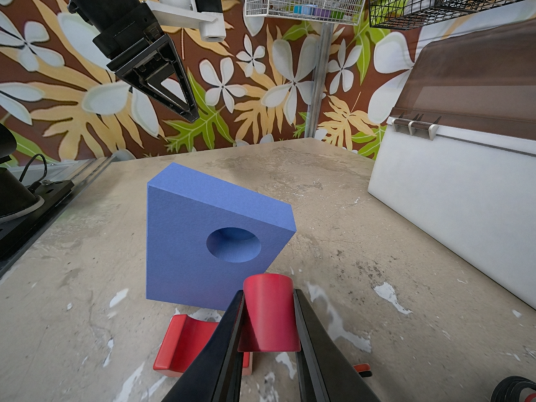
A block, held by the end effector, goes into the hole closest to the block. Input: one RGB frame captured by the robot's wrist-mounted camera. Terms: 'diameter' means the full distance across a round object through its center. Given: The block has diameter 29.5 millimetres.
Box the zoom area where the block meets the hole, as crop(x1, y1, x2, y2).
crop(190, 210, 380, 400)
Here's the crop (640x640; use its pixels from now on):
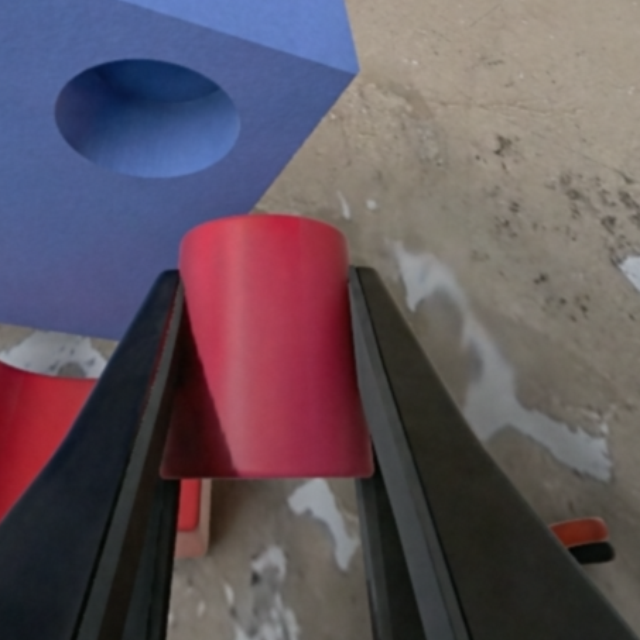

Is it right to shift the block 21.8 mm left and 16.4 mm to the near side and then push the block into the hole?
No. Swing the block's back end 11° to the near side, pivoting on its leading end. Then make that move, and slide it straight in.

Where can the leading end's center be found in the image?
x=264, y=242

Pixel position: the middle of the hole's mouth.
x=148, y=124

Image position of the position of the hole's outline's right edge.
x=239, y=128

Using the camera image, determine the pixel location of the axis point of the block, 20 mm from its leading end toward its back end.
x=265, y=384

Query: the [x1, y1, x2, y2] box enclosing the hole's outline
[54, 59, 239, 177]

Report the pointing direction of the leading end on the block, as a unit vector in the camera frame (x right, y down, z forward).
[-0.01, -0.72, 0.69]

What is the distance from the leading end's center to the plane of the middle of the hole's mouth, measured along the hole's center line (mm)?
11.3

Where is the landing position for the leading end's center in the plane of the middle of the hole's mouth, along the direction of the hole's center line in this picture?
x=263, y=184
